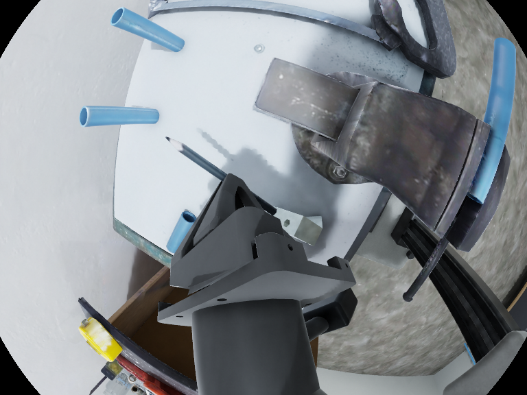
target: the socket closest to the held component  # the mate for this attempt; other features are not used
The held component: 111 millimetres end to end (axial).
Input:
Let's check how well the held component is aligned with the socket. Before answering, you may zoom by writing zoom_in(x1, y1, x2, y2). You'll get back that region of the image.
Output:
zoom_in(240, 160, 340, 260)
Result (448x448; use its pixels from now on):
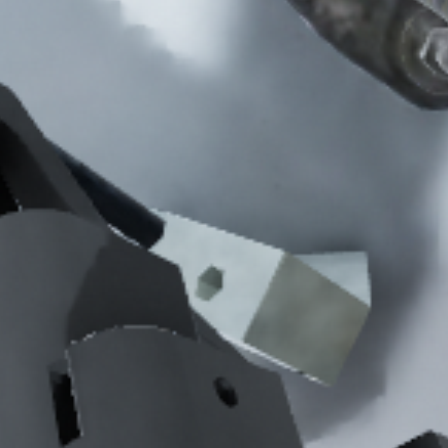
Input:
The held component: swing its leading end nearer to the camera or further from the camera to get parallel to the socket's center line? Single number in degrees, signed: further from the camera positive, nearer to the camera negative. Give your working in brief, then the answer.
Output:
Leading end at x=153, y=234
10 mm back along its center line: x=116, y=209
If it were straight, that would be at x=117, y=213
The difference has a component of 3.2 px further from the camera
At about 3.0 px/mm, that's 3.2 / 3.0 = 1.1 mm
Its back end leans asin(1.1 / 10) = 6° that way, so its leading end points nearer to the camera
Final answer: 6
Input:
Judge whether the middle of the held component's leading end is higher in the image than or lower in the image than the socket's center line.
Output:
higher
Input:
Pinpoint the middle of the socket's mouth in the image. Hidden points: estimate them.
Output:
x=209, y=283
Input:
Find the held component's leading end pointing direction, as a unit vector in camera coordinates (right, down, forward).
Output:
[0.73, 0.52, 0.45]
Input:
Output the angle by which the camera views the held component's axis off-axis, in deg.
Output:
58
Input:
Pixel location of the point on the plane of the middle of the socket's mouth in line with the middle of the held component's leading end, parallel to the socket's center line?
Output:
x=220, y=273
